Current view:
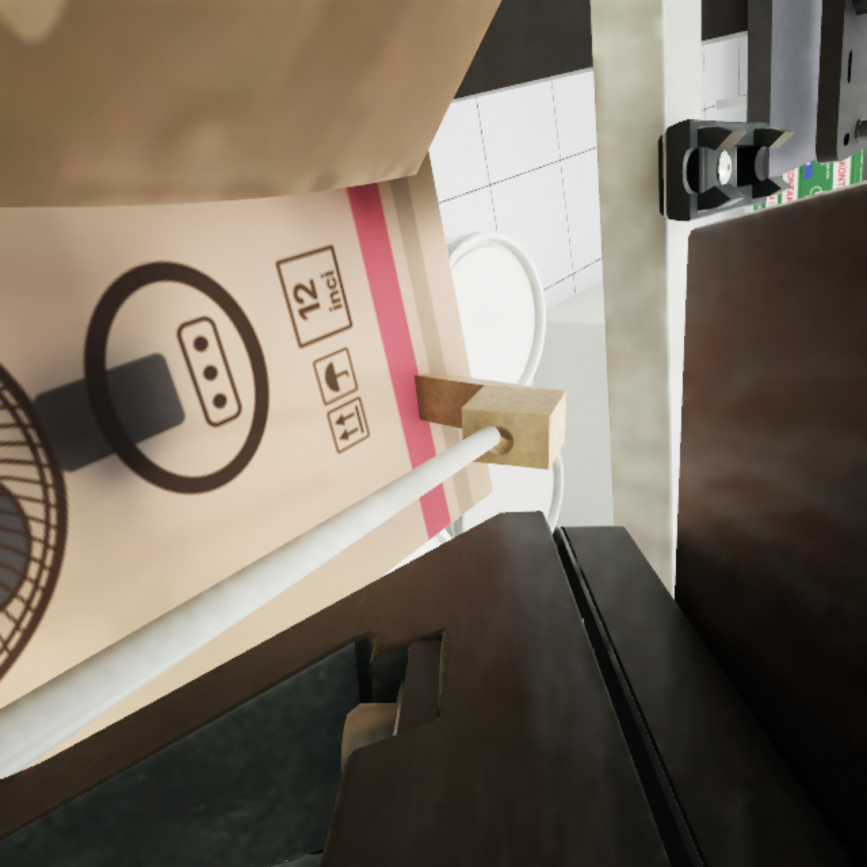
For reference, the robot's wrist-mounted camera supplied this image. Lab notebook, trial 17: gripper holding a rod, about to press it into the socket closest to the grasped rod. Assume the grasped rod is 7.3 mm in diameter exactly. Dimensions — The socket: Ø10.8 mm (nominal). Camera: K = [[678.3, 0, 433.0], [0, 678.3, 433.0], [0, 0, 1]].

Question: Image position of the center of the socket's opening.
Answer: [498, 440]
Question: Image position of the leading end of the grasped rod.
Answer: [490, 436]
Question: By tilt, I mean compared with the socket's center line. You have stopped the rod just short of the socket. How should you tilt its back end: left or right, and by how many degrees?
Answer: Right, 2.6°
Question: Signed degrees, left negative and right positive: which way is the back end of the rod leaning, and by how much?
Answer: -2.6°
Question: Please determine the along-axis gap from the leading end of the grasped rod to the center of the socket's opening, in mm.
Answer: 2.5 mm
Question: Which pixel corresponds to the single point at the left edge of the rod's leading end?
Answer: [480, 434]
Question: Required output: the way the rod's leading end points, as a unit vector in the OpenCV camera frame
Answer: [0.39, -0.19, 0.90]
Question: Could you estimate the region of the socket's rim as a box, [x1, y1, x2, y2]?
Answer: [484, 426, 513, 455]
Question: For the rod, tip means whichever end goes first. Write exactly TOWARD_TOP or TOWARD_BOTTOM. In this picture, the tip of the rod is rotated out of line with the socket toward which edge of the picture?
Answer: TOWARD_BOTTOM
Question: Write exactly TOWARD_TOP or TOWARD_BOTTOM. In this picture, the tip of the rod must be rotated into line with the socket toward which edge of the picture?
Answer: TOWARD_TOP
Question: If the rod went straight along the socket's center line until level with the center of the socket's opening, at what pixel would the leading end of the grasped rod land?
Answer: [492, 433]
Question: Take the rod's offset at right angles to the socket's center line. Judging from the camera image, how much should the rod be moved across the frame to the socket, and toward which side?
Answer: 2.4 mm toward the right
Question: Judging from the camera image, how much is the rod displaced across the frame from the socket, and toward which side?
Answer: 2.4 mm toward the left
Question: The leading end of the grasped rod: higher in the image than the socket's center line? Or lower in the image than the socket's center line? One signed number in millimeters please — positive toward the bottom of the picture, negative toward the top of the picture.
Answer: -2.4
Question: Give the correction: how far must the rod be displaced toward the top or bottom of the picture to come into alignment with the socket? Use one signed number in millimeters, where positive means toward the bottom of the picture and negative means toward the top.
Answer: +2.4 mm
